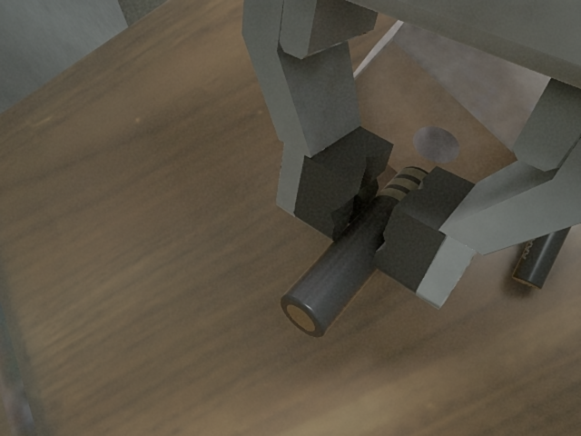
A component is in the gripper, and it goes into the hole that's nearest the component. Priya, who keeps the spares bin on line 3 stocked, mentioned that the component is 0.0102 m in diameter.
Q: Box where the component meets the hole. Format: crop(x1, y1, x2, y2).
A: crop(270, 50, 520, 300)
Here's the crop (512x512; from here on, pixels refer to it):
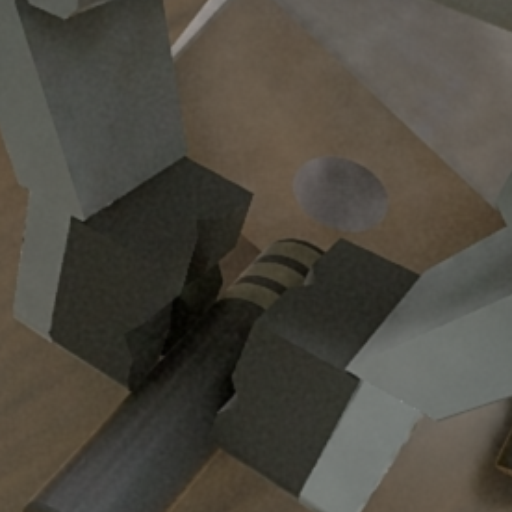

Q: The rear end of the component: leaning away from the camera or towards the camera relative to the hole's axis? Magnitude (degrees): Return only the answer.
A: Towards, 6°

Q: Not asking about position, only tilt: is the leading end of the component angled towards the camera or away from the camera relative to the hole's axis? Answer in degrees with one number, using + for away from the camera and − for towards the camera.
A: +6

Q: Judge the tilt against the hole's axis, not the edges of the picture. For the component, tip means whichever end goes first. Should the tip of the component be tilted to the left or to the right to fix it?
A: The tip should be tilted to the left.

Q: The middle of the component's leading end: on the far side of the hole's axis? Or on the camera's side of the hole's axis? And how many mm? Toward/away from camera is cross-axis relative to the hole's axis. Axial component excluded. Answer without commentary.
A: Far side, 3.8 mm

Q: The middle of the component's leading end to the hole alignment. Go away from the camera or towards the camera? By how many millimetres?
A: Towards, 3.8 mm

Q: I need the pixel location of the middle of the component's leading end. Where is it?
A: (307, 270)

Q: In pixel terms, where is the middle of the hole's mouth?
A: (339, 195)

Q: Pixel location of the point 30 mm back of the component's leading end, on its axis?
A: (156, 442)

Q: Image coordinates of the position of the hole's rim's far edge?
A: (323, 224)

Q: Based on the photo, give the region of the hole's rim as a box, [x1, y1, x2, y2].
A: [292, 156, 388, 231]

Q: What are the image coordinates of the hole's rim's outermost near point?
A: (357, 162)

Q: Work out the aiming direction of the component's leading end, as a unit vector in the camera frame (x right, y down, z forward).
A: [0.63, -0.59, 0.50]

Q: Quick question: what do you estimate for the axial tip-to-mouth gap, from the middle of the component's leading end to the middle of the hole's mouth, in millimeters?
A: 8.6 mm

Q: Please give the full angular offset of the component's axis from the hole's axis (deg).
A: 11°
